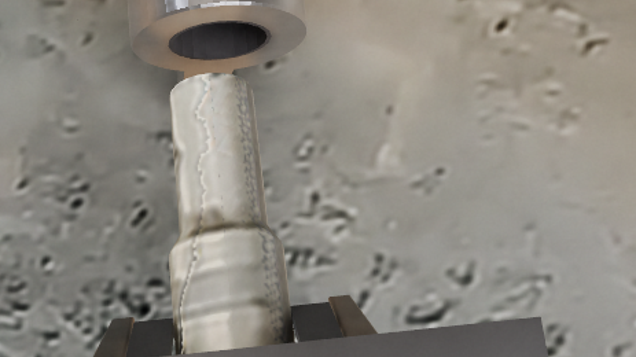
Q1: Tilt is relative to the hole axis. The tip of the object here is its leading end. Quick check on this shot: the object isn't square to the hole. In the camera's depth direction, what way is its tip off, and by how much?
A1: Away from the camera, 7.9°
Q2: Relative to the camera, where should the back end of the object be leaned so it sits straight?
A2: Away from the camera
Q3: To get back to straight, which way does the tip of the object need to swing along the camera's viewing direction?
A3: Toward the camera
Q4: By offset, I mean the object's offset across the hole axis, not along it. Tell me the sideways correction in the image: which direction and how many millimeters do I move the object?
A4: Right, 3.1 mm
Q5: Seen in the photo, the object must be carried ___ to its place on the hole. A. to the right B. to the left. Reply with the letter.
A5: A
